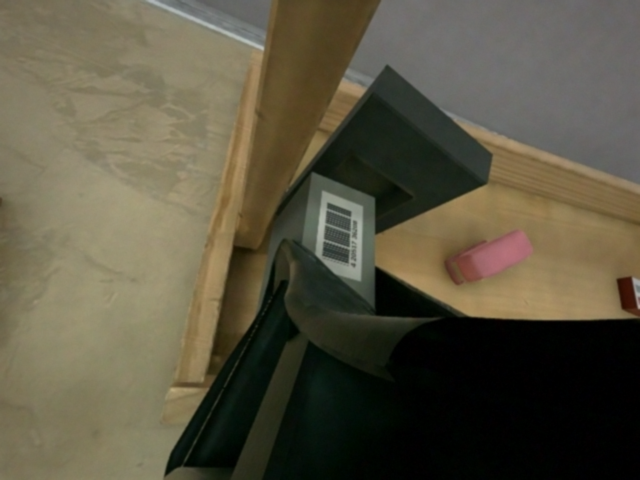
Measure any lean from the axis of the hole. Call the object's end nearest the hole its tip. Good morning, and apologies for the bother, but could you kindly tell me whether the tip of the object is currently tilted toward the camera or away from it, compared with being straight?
Away
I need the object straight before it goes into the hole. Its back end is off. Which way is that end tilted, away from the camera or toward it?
Toward the camera.
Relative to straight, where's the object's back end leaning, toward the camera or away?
It's leaning toward the camera.
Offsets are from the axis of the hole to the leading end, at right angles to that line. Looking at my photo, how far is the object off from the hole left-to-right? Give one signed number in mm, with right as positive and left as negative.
-13.8 mm
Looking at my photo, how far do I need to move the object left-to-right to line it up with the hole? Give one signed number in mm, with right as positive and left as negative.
+13.8 mm
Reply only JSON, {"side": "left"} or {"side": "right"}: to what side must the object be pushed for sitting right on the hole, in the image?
{"side": "right"}
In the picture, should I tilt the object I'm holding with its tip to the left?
No
